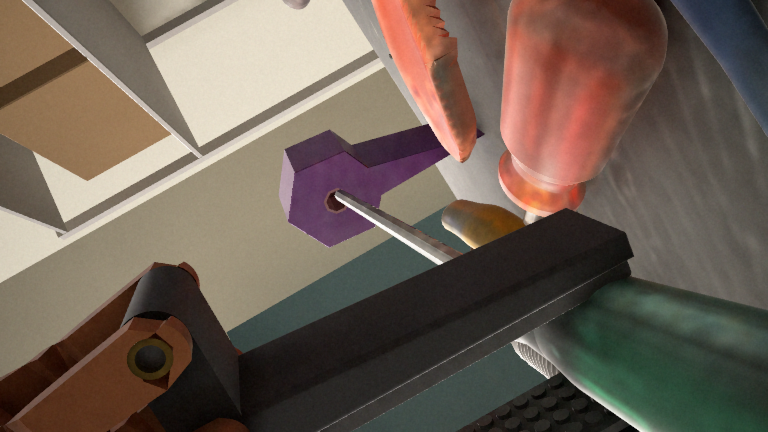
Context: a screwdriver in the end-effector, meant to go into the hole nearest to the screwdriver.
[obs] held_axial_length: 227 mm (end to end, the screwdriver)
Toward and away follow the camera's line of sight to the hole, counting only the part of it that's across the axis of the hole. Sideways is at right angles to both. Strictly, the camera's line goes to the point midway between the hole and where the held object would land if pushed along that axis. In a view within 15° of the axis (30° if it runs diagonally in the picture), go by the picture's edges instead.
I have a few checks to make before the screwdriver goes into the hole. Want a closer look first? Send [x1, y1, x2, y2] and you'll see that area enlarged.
[270, 140, 370, 240]
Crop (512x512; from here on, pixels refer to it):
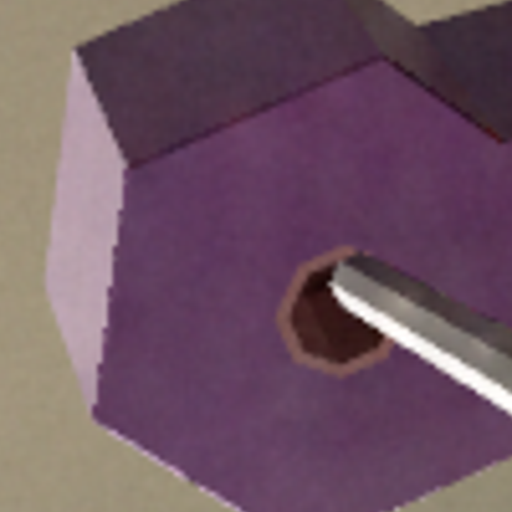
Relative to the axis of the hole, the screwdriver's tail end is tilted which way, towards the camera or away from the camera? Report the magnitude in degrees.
Towards, 10.6°
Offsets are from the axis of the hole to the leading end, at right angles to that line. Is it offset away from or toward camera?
Toward
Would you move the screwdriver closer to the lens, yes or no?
No
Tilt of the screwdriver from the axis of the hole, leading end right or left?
Left
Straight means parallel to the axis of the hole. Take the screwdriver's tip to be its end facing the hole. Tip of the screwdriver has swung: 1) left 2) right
1
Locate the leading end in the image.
(359, 281)
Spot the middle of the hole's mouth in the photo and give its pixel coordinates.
(342, 312)
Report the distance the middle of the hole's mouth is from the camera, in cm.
29.2 cm
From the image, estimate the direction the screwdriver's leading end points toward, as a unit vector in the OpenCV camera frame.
[-0.34, -0.16, 0.93]
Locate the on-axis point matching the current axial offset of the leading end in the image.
(372, 367)
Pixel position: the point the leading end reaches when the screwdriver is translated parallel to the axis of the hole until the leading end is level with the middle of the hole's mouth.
(329, 228)
